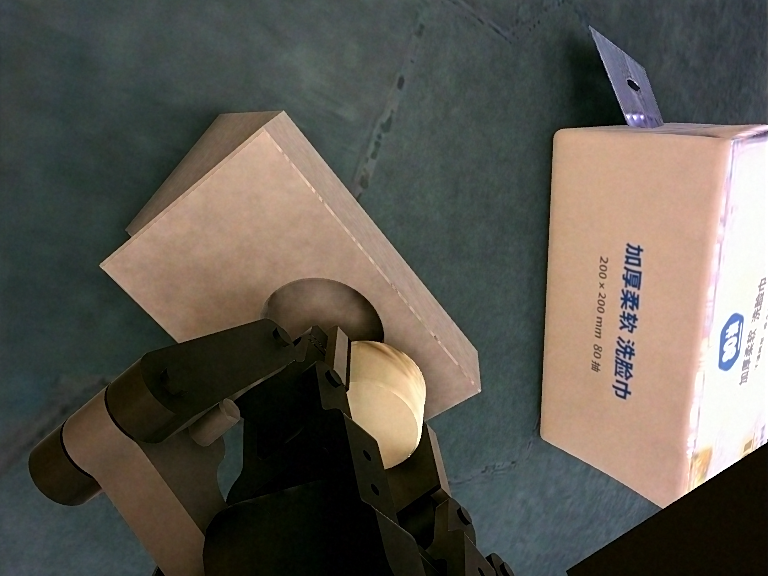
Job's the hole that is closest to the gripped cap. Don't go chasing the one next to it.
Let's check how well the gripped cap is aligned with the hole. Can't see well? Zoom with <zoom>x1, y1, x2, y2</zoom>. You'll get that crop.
<zoom>250, 160, 640, 550</zoom>
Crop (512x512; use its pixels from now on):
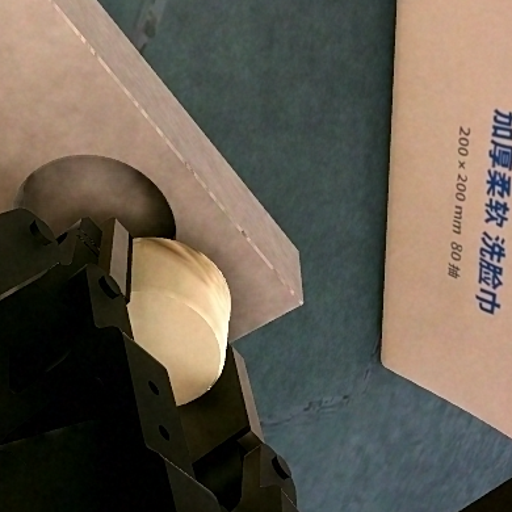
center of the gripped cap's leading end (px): (155, 300)
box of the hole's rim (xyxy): [10, 155, 176, 298]
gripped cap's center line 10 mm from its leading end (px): (150, 325)
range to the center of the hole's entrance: 19.5 cm
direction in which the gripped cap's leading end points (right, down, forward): [0.11, -0.46, 0.88]
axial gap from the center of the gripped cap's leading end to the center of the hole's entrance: 3 mm
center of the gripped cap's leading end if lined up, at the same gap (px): (90, 236)
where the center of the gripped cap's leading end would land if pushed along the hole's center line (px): (157, 293)
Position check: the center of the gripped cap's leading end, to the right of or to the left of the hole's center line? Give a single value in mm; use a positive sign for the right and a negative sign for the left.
20
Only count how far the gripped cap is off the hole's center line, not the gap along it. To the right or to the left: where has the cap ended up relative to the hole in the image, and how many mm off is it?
To the right, 20 mm
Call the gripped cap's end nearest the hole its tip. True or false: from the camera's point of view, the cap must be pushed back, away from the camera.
False
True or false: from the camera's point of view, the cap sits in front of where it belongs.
False
